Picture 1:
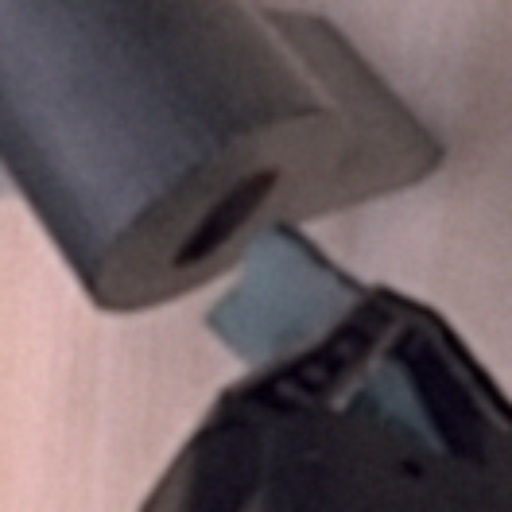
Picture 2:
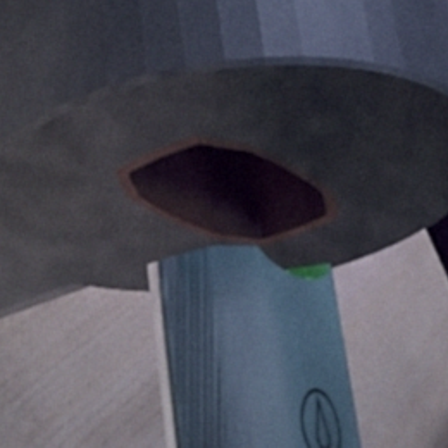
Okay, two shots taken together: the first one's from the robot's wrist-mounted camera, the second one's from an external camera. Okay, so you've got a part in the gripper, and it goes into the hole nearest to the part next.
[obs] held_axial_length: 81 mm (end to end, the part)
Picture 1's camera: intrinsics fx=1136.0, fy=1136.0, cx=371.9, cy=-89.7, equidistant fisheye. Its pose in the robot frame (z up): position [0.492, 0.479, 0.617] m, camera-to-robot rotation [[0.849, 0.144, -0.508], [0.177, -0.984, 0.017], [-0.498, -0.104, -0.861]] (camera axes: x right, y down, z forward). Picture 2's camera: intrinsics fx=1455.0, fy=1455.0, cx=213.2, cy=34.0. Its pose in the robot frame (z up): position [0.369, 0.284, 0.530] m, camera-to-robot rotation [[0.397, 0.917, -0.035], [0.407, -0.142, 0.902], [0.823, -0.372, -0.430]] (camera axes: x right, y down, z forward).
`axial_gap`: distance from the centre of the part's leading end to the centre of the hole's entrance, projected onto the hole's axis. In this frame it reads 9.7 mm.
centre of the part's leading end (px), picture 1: (244, 271)
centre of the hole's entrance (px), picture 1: (225, 219)
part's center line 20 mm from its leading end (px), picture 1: (329, 347)
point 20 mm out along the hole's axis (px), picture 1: (293, 306)
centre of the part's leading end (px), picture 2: (244, 268)
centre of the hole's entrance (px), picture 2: (232, 194)
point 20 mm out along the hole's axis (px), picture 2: (257, 375)
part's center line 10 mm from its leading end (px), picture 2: (258, 366)
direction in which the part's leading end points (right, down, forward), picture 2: [-0.13, -0.92, 0.36]
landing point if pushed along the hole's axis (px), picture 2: (232, 182)
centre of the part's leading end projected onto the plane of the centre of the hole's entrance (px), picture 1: (212, 229)
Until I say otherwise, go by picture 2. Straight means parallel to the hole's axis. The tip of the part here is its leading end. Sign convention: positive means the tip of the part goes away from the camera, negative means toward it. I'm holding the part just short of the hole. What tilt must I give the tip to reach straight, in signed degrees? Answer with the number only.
10
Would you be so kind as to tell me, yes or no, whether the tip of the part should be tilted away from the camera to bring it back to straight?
Yes
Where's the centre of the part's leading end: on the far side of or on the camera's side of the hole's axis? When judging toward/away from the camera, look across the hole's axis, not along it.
camera's side
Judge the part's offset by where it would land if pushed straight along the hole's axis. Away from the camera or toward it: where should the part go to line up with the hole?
Away from it
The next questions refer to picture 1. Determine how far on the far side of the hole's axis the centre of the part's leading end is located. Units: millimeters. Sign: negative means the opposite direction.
0.0
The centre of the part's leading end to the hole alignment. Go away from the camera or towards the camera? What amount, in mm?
0.0 mm
